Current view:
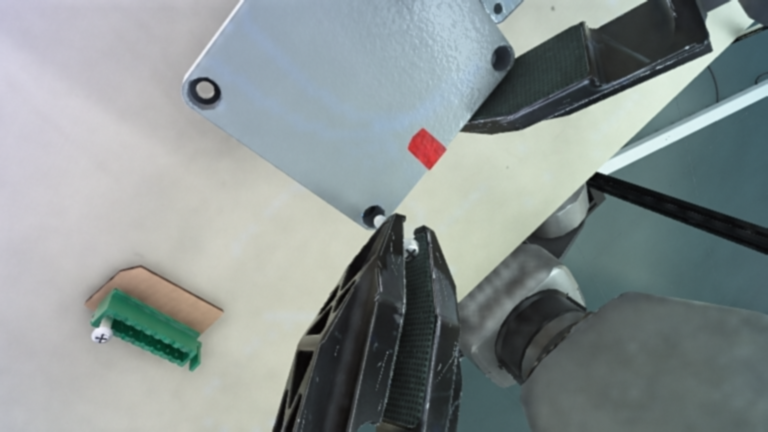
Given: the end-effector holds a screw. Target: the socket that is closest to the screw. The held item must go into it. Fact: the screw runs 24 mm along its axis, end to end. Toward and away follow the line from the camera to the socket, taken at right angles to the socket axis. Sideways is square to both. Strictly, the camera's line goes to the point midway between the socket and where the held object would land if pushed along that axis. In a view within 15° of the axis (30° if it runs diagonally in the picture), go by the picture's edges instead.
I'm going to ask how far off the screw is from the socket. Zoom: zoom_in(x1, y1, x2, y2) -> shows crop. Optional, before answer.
zoom_in(330, 180, 430, 280)
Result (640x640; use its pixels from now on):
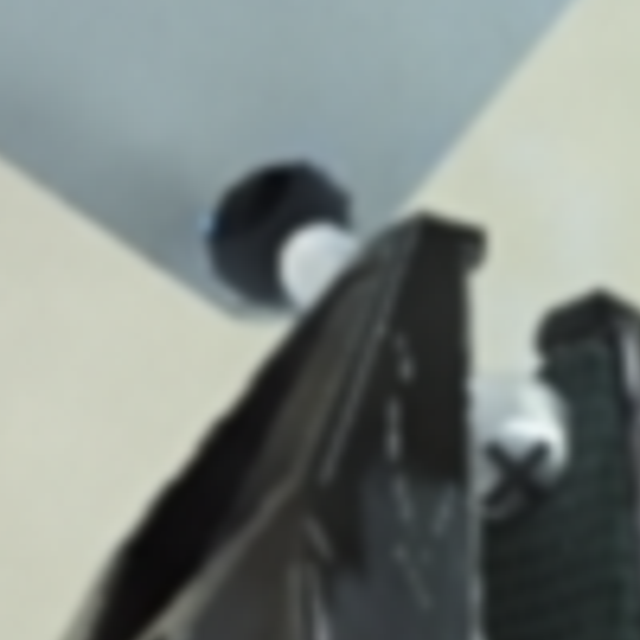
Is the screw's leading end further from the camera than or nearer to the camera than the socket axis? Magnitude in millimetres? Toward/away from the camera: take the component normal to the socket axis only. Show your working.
Leading end at (313, 257), socket at (280, 235)
Gap along the axis ≈ 6.5 mm
Pushed straight in, it lands at (268, 210)
Its miss has a component of 26.5 px nearer to the camera
Scale that way ≈ 15.99 px/mm
Offset = 26.5 / 15.99 = 1.7 mm
Answer: 1.7 mm nearer
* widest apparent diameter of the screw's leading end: 83 px
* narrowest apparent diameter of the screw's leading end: 69 px
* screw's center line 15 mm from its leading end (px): (432, 384)
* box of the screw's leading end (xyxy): [274, 219, 351, 294]
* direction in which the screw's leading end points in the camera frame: [-0.38, -0.38, 0.84]
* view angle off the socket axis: 31°
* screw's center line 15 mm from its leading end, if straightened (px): (433, 381)
